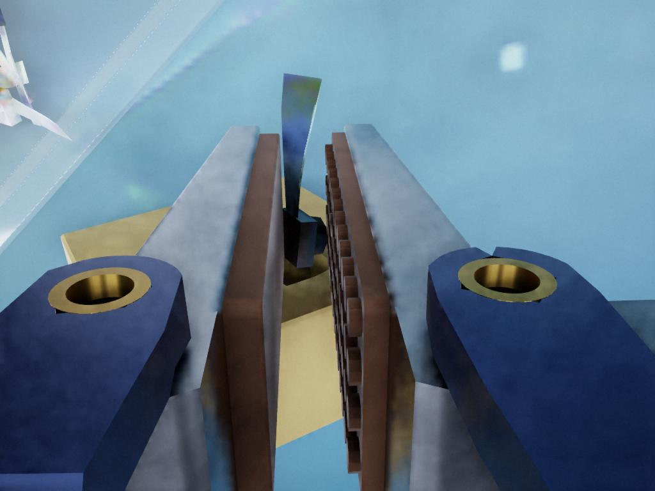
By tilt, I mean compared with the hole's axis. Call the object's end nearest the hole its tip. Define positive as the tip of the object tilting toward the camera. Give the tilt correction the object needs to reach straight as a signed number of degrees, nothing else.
-3

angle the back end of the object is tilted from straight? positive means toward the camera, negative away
-3°

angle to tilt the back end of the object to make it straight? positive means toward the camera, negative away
+3°

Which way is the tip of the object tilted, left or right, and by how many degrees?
Left, 11 degrees

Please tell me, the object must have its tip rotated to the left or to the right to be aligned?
To the right.

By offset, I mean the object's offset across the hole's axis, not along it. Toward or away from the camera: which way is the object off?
Toward the camera

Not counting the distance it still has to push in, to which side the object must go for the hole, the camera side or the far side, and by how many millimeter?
To the far side, 7.5 mm.

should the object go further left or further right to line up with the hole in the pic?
further left

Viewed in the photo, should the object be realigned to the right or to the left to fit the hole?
Left

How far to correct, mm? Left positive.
1.6 mm
